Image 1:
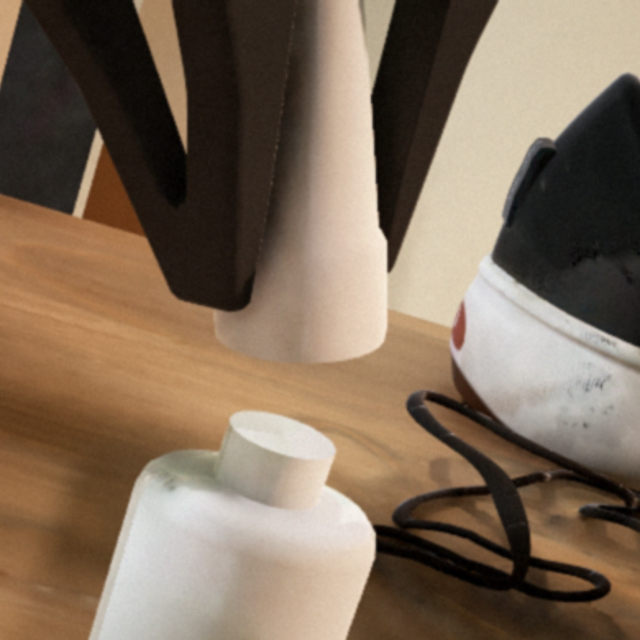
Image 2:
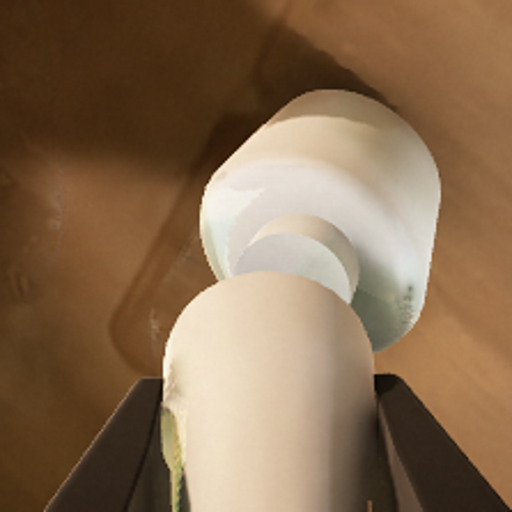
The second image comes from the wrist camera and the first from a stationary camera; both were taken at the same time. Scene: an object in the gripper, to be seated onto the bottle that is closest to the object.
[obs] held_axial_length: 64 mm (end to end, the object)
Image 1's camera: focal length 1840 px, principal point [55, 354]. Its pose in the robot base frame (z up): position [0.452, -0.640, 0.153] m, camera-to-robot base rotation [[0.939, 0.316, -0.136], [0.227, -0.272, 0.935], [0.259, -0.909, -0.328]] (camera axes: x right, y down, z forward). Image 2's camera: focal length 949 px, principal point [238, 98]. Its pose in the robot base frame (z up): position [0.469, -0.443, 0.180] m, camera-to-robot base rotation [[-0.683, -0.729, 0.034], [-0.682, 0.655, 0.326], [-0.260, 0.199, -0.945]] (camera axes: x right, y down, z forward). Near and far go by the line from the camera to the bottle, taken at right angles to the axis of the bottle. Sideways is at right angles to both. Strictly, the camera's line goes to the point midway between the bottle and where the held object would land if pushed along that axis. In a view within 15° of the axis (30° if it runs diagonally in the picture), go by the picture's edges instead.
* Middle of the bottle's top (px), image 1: [282, 434]
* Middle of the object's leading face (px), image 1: [299, 334]
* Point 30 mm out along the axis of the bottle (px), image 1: [347, 238]
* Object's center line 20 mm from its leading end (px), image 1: [305, 197]
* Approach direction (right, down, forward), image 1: [-0.26, 0.91, 0.33]
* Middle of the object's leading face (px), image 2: [268, 357]
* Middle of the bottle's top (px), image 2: [290, 289]
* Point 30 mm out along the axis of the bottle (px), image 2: [229, 402]
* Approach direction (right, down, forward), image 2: [0.26, -0.20, 0.94]
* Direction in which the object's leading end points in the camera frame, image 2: [0.03, -0.34, 0.94]
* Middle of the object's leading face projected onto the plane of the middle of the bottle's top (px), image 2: [293, 308]
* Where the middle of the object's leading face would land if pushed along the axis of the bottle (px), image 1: [269, 426]

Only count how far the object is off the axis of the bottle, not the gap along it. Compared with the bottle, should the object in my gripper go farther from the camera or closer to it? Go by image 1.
It should go closer to the camera.

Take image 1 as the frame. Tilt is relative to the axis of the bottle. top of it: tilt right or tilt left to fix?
right

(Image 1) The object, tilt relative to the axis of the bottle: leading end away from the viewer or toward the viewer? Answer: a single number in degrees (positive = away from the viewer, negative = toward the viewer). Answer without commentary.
4

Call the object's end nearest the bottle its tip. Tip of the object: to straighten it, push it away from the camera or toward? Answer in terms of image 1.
Toward

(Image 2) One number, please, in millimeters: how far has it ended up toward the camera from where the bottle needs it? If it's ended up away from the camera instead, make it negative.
-2.2 mm

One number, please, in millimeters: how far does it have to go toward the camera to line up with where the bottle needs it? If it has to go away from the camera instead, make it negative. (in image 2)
+2.2 mm

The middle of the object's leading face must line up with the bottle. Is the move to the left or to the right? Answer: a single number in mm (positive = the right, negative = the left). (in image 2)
-1.5

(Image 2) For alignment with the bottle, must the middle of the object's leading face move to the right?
No
